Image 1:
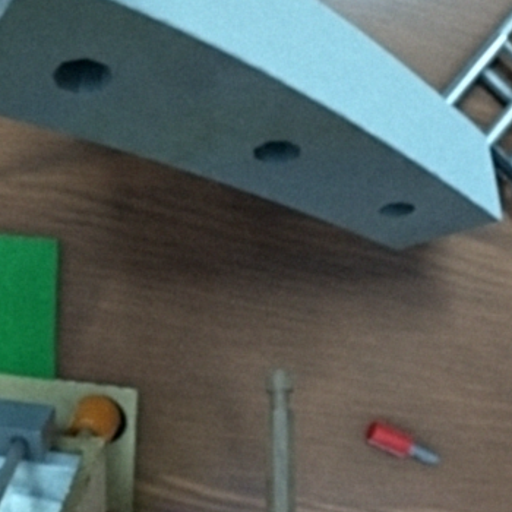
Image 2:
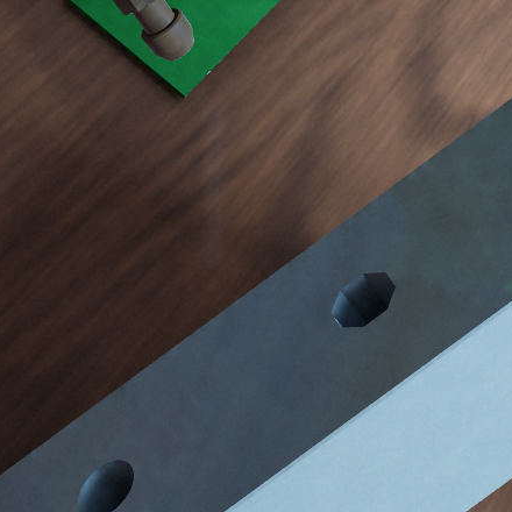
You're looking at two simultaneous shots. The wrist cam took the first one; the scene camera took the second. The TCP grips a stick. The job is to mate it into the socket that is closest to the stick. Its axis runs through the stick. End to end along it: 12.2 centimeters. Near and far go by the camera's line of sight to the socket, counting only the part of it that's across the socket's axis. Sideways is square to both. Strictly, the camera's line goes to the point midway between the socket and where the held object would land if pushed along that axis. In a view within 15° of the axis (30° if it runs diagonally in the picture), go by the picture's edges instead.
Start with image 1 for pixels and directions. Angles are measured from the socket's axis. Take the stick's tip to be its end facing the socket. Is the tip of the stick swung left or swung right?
It's swung right.
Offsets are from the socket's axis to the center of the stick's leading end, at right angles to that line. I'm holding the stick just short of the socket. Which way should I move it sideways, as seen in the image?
Right.
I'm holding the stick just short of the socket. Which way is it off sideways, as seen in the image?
Left.
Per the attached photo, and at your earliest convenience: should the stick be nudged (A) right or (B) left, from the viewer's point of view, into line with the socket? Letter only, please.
A
